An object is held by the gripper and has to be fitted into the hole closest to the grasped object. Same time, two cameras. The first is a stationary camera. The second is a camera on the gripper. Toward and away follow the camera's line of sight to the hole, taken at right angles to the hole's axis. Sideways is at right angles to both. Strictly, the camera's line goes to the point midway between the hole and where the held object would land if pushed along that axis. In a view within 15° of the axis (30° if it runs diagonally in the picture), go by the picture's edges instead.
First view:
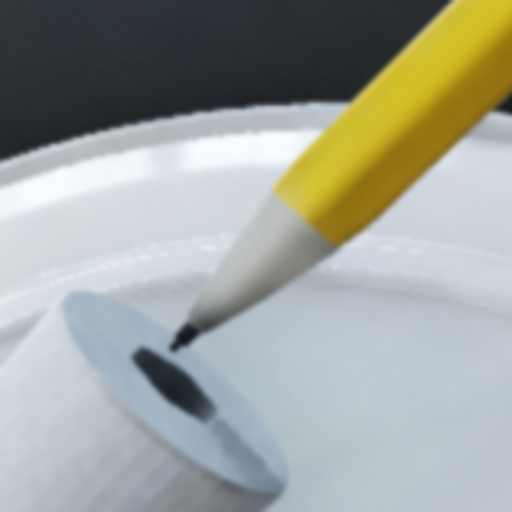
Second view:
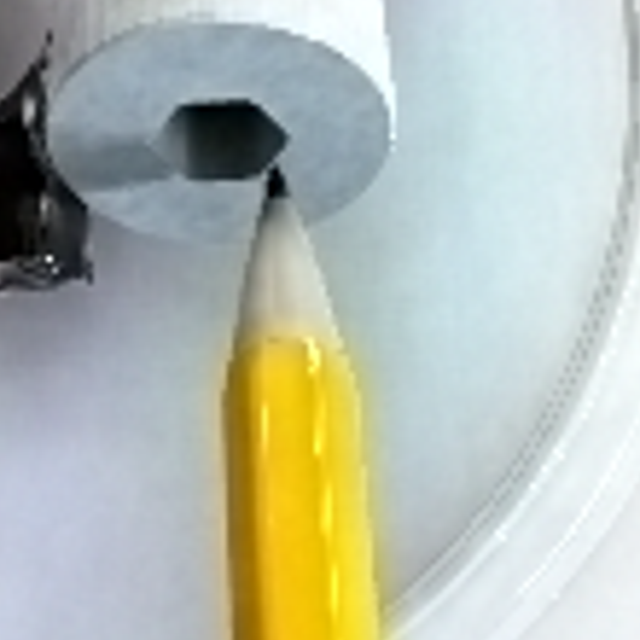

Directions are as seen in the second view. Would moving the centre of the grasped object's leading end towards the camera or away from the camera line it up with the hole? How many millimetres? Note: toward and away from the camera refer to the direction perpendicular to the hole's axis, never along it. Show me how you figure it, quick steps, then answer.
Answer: The second view: leading end at (274,167), hole at (220,142)
The first view: leading end at (170,350), hole at (175,384)
Let g be the gap along the axis, d the offset away from the second view's camera, and s the offset to the right in the second view
s ≈ 3.3 mm
In the second view it looks 1.6 mm out along the axis: 0.77 g + 0.64 d - 0.01 s = 1.6
In the first view it looks 1.7 mm out along the axis: 0.95 g + 0.26 d + 0.15 s = 1.7
Solving: g = 0.8 mm, d = 1.5 mm
Final answer: Towards, 1.5 mm

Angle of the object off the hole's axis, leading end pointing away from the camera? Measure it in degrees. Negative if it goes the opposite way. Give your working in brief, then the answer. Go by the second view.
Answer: If it were straight, the object would be seen about 51° from end-on
It's seen about 57° from end-on
Its tail end leans 57 - 51 = 6° away from the camera, so its leading end points towards the camera
Final answer: -6
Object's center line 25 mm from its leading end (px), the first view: (439,88)
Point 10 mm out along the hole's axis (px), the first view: (272,284)
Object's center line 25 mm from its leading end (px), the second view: (298,555)
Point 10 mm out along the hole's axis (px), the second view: (222,276)
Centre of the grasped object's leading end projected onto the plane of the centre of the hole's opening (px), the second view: (274,156)
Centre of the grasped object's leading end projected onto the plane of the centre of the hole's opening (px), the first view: (163,358)

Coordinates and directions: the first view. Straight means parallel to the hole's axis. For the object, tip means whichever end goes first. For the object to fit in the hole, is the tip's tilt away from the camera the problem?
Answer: No

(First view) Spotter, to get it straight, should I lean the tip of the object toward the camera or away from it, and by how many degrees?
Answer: Away from the camera, 5°
